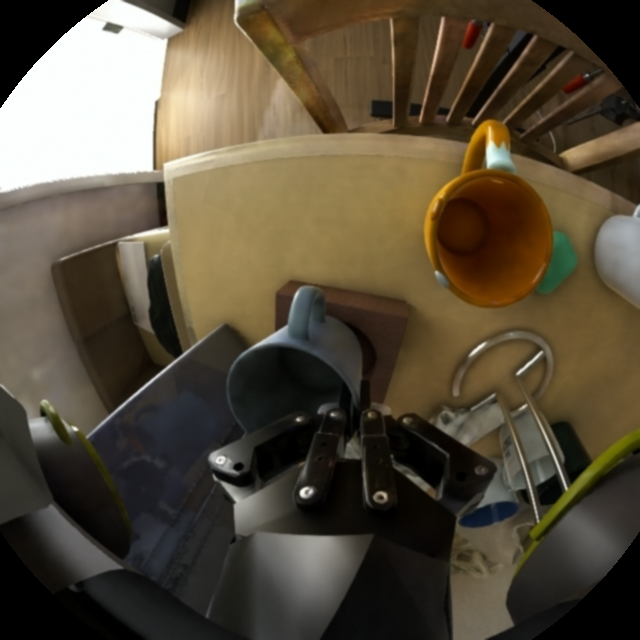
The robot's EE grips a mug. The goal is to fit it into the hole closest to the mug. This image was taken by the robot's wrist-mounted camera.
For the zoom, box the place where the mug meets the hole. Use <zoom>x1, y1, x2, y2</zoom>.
<zoom>160, 240, 420, 500</zoom>
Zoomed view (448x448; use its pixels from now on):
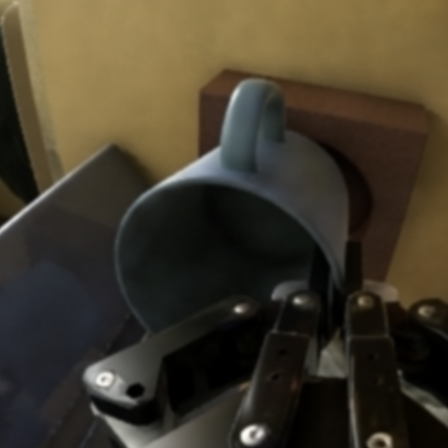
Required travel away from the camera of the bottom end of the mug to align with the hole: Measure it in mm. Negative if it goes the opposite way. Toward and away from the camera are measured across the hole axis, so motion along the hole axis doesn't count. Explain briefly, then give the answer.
Leading end at [274, 198], hole at [296, 205]
Gap along the axis ≈ 11.7 mm
Pushed straight in, it lands at [279, 187]
Its miss has a component of 9.8 px toward the camera
Scale that way ≈ 1.46 px/mm
Offset = 9.8 / 1.46 = 6.7 mm
Final answer: 6.7
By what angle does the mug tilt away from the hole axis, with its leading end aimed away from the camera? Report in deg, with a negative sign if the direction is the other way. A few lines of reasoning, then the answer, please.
Leading end at [274, 198]
50 mm back along its center line: [249, 242]
If it were straight, that would be at [246, 258]
The difference has a component of 14.6 px toward the camera
At about 1.63 px/mm, that's 14.6 / 1.63 = 9.0 mm
Its rear end leans asin(9.0 / 50) = 10° that way, so its leading end points away from the camera
Final answer: 10
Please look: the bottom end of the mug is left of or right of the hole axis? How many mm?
Left, 12.5 mm
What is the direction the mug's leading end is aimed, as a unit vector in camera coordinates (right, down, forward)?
[0.22, -0.26, 0.94]
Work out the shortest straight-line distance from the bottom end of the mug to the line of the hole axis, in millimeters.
14.2 mm
